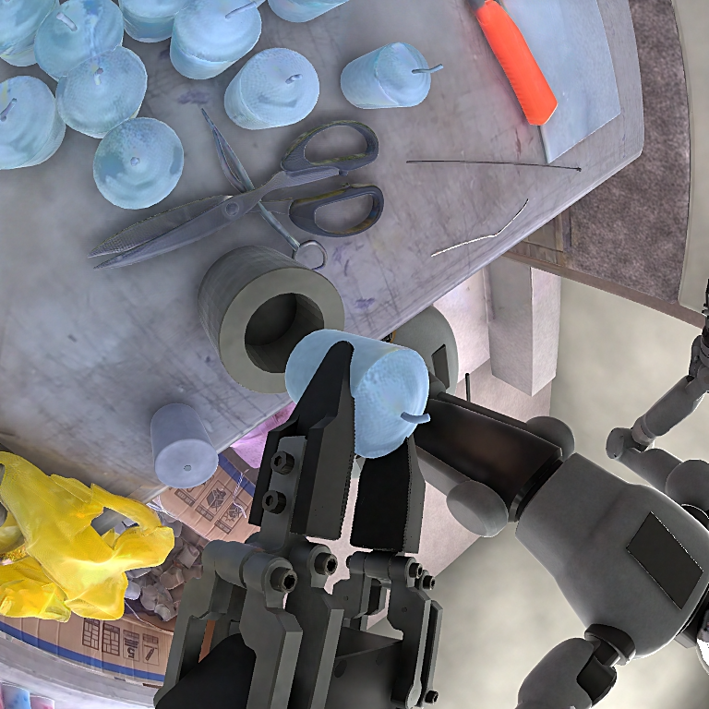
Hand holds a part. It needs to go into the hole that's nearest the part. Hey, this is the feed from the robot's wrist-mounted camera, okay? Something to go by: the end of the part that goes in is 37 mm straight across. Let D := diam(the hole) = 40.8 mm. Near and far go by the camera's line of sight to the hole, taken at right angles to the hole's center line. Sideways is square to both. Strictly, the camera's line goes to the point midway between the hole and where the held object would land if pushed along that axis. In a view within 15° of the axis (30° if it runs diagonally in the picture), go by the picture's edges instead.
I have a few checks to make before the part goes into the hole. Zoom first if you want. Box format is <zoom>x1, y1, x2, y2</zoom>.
<zoom>180, 160, 510, 490</zoom>
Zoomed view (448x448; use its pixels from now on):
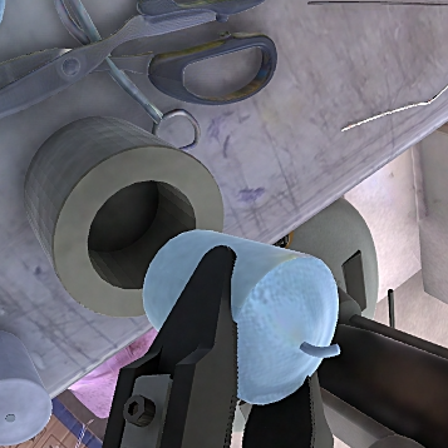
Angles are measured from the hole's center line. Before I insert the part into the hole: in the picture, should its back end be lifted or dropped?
Dropped
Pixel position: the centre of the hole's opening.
(144, 237)
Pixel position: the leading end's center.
(189, 284)
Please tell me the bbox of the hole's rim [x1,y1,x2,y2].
[87, 180, 196, 289]
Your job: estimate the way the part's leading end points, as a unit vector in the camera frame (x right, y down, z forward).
[-0.64, -0.26, 0.72]
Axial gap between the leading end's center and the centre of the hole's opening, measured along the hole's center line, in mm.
34.8 mm
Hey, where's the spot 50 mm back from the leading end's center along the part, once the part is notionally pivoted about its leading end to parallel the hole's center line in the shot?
(294, 385)
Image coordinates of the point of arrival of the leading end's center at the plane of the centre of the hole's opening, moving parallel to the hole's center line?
(143, 238)
